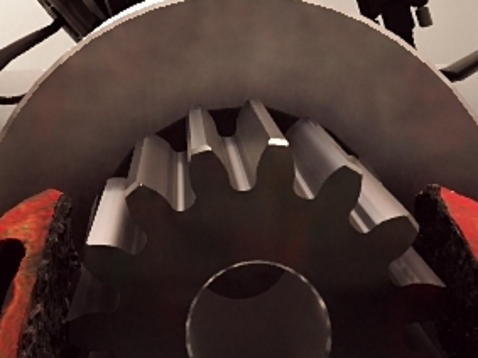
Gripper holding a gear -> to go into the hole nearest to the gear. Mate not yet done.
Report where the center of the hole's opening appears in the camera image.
[243, 268]

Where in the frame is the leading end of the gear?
[238, 244]

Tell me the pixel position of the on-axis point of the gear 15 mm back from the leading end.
[248, 291]

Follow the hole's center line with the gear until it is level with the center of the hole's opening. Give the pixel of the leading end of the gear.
[237, 242]

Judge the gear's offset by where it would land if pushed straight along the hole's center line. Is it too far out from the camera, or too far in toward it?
Too far in toward the camera, 4 mm.

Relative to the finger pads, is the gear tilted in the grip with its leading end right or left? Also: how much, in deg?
1° right
